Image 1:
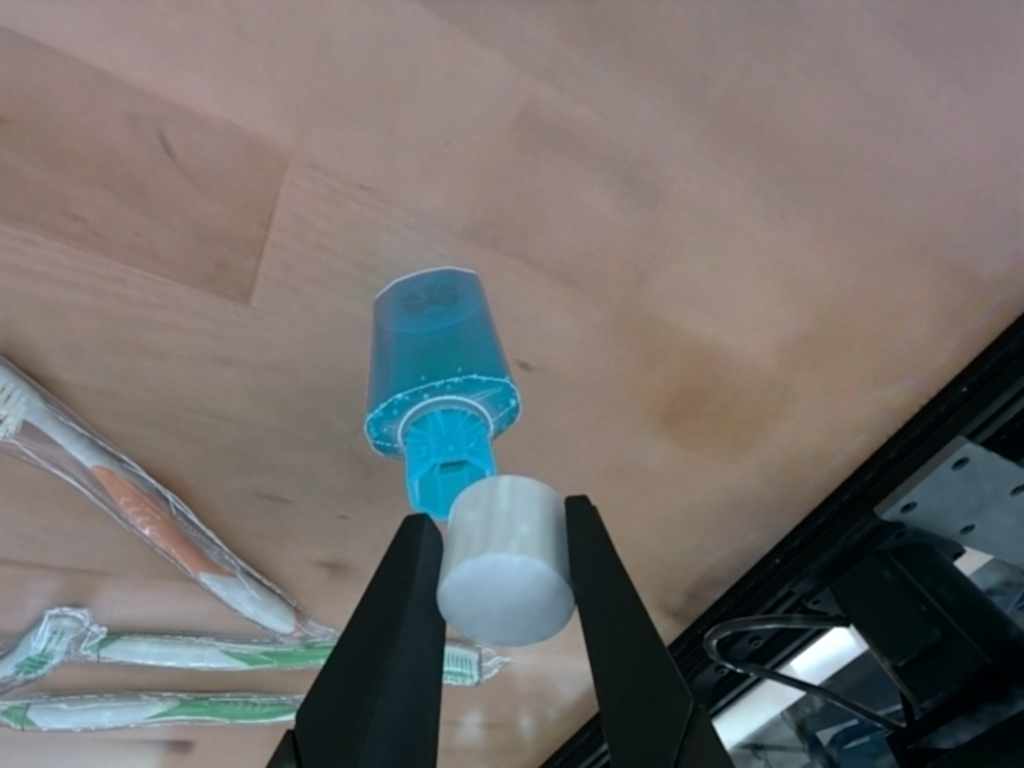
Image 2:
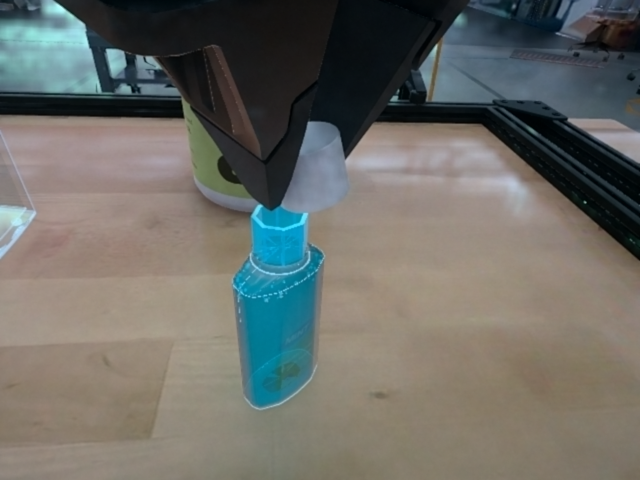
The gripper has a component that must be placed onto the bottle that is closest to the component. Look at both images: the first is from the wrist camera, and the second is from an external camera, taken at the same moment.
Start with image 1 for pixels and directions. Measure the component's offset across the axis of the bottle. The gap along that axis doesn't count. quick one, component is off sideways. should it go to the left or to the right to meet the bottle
to the left
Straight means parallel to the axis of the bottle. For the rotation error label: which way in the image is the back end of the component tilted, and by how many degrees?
Left, 12°
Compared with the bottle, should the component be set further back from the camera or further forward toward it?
Further forward
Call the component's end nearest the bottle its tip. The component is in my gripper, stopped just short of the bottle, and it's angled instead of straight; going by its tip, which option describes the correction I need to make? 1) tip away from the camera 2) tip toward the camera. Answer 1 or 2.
2
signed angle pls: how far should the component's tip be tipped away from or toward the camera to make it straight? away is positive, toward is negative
-7°
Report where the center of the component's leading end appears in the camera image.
[510, 522]
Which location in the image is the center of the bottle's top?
[453, 488]
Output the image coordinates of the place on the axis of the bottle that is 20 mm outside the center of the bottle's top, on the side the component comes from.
[464, 577]
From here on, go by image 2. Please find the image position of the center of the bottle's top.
[279, 214]
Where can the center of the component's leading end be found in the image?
[313, 191]
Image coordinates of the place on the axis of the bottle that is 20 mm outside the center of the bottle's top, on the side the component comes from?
[279, 155]
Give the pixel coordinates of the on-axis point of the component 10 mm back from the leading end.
[306, 163]
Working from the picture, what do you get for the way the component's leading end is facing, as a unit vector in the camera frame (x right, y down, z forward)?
[0.19, 0.77, 0.62]
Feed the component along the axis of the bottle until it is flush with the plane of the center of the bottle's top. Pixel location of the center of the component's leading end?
[312, 211]
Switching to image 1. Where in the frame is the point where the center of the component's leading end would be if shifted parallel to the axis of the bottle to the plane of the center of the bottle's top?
[504, 494]
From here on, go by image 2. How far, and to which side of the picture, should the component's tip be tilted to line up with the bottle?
14° to the left
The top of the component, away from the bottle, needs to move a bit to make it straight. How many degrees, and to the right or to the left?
14° to the right
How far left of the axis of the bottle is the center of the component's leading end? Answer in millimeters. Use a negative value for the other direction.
-10.3
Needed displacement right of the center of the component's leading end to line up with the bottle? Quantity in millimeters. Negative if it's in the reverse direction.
-10.3
